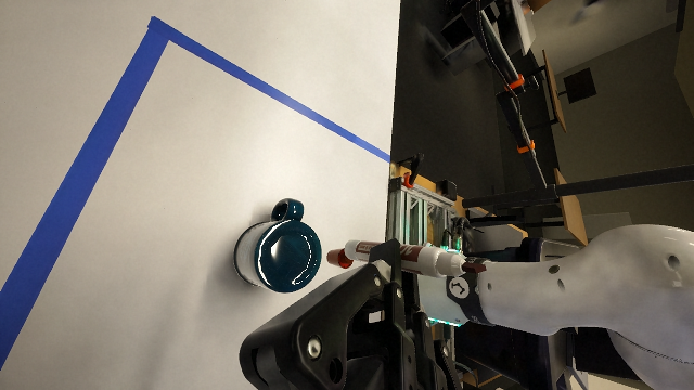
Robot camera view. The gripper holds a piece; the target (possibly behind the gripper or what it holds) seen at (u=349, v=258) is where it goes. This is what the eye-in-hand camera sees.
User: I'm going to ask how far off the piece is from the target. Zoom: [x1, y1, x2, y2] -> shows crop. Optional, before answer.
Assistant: [290, 190, 400, 300]
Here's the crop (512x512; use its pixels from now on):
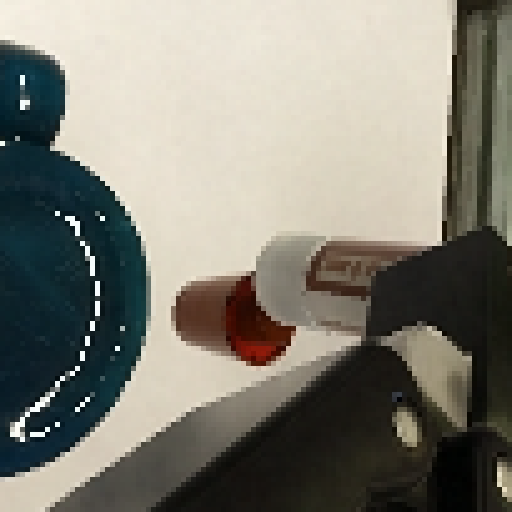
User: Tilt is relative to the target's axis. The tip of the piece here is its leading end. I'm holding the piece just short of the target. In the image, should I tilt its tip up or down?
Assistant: Down
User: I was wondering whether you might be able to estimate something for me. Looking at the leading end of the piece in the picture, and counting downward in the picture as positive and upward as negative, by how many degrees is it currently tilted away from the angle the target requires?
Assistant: -4°
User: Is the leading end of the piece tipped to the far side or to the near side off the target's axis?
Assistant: far side
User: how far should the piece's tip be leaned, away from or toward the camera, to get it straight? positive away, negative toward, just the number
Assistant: -5°
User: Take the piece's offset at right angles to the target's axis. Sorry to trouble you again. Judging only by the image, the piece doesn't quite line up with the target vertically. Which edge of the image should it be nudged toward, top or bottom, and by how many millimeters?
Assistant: Bottom, 8 mm
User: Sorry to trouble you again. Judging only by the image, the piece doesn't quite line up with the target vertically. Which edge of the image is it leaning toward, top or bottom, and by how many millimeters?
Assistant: Top, 8 mm
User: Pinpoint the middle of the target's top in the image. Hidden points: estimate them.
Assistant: (278, 319)
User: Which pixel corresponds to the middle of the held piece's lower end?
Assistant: (291, 277)
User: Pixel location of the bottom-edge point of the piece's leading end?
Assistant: (287, 324)
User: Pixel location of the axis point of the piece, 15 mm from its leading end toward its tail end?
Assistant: (336, 284)
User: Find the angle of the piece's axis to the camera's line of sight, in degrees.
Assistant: 35
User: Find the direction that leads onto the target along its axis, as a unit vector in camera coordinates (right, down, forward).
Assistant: [-0.62, 0.17, 0.76]
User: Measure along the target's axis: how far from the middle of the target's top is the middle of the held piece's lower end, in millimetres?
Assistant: 3 mm
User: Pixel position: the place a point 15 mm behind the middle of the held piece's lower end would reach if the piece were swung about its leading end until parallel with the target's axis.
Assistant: (342, 278)
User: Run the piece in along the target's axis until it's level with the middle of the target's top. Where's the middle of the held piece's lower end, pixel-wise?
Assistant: (281, 276)
